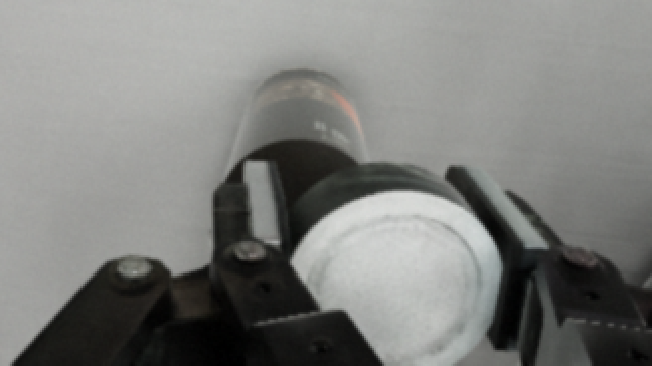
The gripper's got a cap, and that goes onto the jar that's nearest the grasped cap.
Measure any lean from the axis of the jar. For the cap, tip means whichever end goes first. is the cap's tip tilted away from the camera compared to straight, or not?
no
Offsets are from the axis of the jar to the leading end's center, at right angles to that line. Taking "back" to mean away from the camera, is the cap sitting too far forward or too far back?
too far forward
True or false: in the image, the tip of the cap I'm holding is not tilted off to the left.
False
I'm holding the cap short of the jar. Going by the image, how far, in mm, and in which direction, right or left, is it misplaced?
16 mm, right
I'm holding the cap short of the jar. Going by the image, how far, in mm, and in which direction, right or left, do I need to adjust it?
16 mm, left
